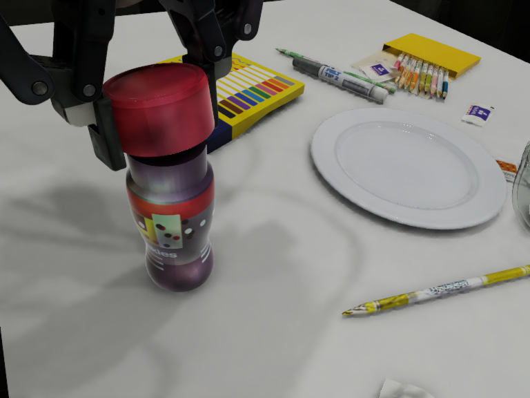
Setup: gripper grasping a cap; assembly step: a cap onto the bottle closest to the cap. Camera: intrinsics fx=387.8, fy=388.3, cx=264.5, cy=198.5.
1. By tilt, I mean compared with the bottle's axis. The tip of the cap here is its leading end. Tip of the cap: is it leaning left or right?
Right.

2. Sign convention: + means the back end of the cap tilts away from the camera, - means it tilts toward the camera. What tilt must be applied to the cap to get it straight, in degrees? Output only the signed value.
-8
